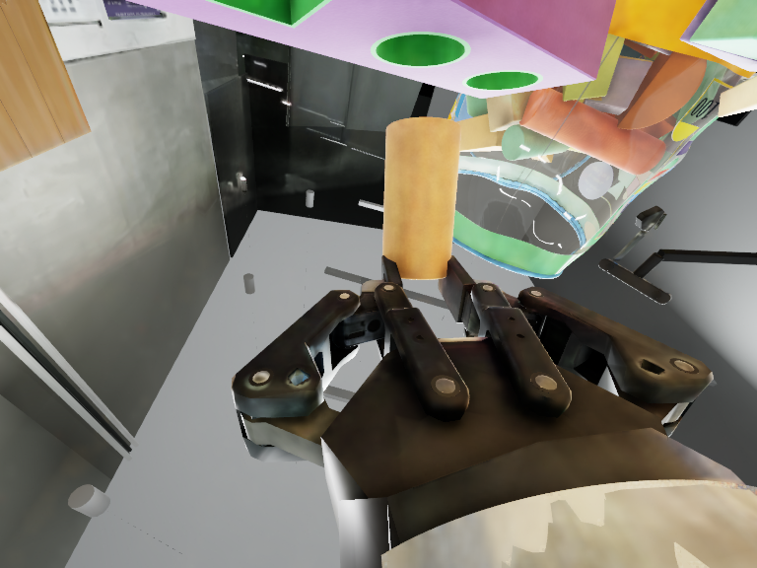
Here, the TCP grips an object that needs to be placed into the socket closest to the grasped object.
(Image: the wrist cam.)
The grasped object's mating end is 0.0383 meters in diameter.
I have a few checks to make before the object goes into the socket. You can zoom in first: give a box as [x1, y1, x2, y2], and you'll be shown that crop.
[230, 0, 650, 420]
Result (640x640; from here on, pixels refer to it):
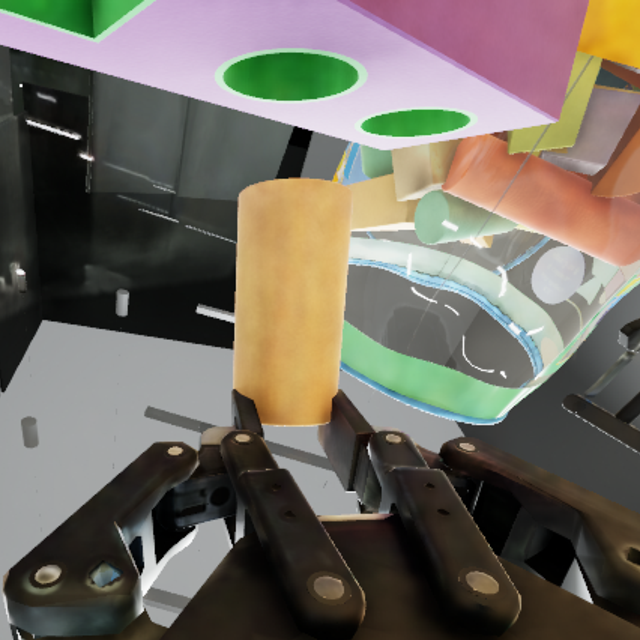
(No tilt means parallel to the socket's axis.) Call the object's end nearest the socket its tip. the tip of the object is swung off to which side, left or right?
left
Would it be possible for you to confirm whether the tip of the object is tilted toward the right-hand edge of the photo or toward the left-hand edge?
It is tilted toward the left-hand edge.
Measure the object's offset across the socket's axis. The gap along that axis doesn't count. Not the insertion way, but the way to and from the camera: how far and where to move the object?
3 mm closer to the camera
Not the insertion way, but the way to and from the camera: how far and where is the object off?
3 mm too far from the camera
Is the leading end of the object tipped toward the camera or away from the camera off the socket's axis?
Away
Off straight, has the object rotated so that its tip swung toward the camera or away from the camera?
Away from the camera
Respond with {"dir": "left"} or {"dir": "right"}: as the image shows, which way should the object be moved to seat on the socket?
{"dir": "left"}
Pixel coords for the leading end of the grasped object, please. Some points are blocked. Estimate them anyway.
x=295, y=195
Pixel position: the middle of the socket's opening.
x=289, y=79
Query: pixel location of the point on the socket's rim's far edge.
x=289, y=101
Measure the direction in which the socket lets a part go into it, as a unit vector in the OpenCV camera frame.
[0.03, -0.93, -0.37]
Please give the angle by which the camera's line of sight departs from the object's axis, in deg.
75.6°
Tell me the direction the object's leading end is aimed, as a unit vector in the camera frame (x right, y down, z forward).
[0.02, -0.97, -0.23]
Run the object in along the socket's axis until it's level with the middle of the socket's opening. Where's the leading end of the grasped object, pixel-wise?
x=303, y=83
